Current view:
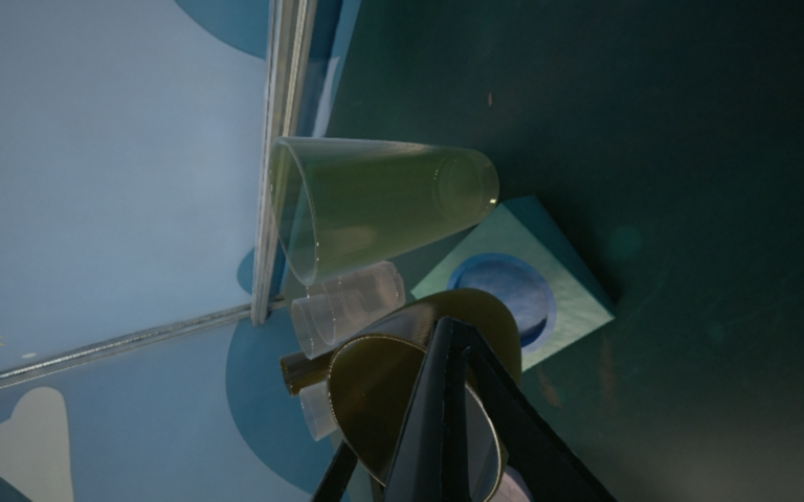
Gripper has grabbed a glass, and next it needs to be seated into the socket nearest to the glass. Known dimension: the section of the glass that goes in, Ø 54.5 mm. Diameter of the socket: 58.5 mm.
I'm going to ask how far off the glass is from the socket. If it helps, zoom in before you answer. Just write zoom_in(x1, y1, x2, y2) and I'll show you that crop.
zoom_in(330, 192, 640, 502)
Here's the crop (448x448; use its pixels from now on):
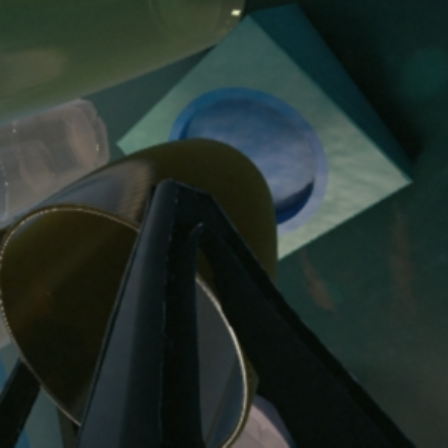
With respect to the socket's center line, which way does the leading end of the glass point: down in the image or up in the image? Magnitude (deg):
1° up
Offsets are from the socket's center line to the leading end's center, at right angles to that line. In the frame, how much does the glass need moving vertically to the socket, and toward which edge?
3.1 mm, toward the top edge
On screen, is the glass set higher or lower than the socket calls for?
lower
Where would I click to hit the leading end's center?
[209, 195]
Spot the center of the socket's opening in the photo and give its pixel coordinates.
[240, 164]
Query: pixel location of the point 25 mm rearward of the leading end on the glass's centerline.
[185, 227]
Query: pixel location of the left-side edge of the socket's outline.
[176, 150]
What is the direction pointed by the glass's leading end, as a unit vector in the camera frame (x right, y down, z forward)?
[0.51, -0.26, 0.82]
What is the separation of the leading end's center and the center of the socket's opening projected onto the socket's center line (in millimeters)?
27.0
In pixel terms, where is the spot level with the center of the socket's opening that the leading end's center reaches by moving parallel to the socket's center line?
[229, 169]
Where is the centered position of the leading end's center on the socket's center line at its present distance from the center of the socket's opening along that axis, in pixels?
[221, 190]
